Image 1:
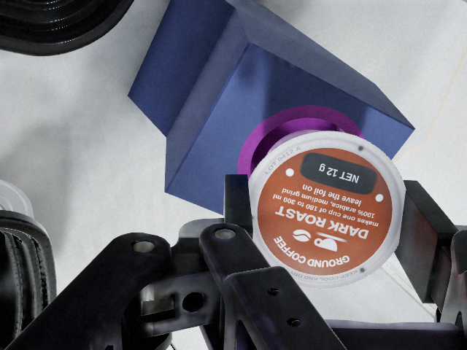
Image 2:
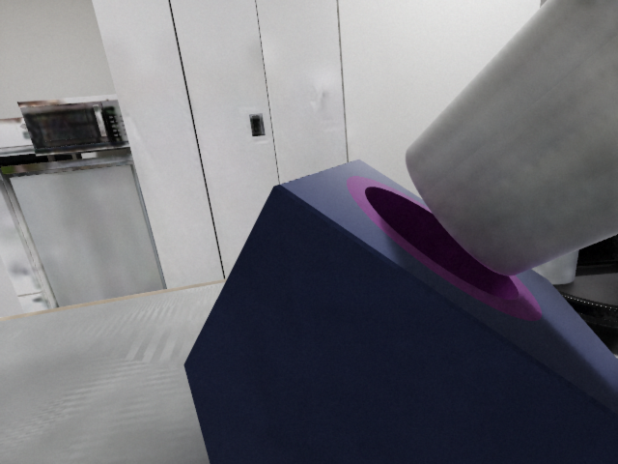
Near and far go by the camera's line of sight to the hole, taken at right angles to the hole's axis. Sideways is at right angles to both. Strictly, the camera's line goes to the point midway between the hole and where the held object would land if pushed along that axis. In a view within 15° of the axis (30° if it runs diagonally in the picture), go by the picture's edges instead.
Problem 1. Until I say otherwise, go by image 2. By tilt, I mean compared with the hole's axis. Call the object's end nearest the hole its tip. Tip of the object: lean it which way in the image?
Right
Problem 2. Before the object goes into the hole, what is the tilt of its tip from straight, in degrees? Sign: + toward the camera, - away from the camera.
-8.2°
